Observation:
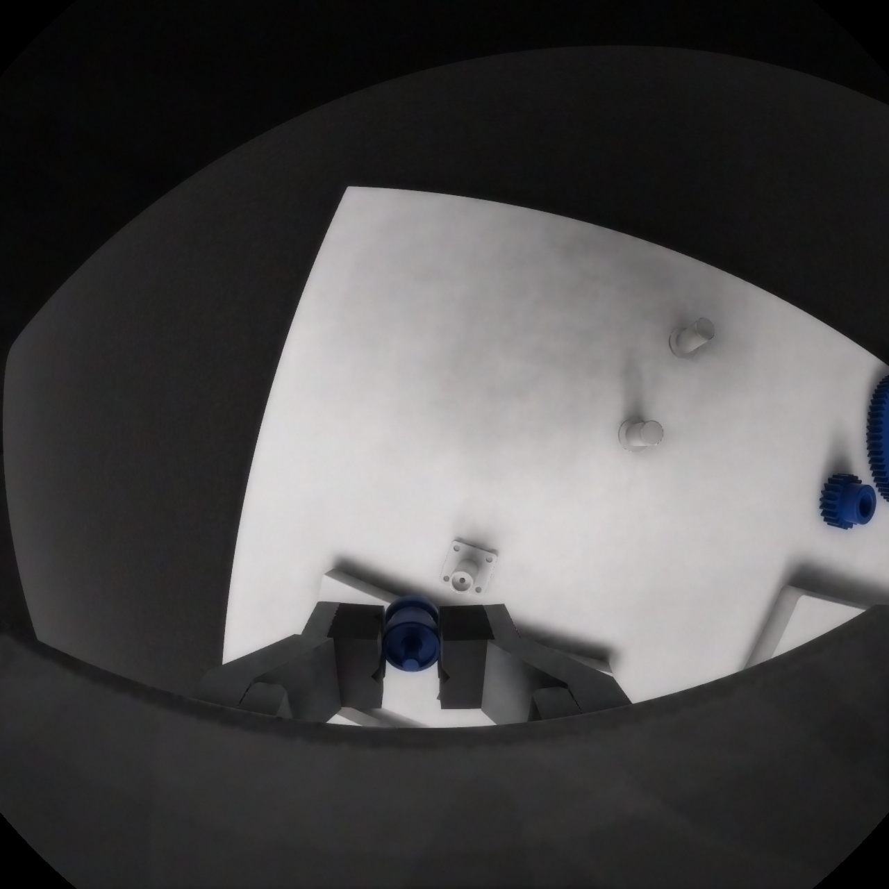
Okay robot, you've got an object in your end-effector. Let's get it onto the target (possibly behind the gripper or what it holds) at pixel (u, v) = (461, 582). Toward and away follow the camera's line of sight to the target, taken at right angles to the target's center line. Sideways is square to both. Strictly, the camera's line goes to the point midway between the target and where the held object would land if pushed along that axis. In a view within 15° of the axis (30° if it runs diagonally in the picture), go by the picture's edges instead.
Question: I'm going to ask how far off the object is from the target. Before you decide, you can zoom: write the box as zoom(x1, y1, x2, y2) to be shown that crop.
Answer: zoom(330, 540, 540, 750)
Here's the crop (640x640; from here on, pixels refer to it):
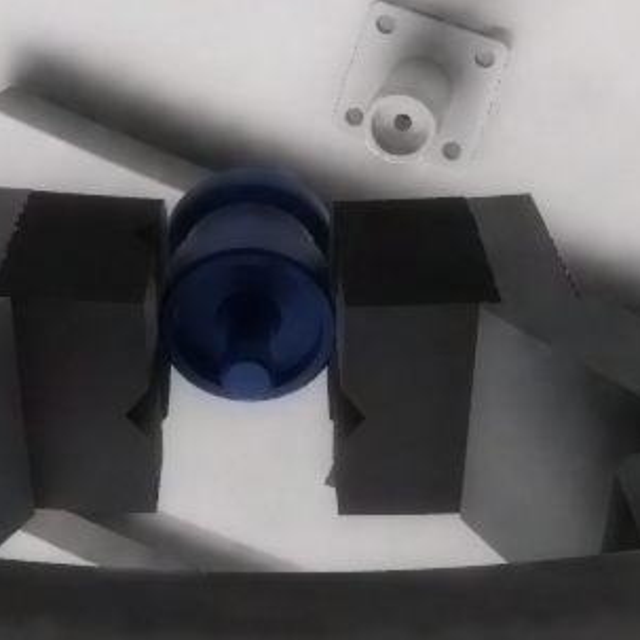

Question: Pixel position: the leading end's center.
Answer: (250, 243)

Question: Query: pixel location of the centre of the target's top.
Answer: (399, 128)

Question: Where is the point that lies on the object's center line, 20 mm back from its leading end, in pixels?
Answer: (247, 362)

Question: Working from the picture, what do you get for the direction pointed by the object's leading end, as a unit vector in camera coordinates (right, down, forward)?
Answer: [-0.07, 0.01, 1.00]

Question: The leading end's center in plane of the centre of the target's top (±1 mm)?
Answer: no

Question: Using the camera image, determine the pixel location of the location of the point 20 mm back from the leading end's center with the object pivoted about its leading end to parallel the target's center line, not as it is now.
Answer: (171, 356)

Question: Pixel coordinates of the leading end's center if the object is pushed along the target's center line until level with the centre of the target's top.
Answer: (333, 122)

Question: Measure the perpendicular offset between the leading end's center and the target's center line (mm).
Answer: 7.2 mm
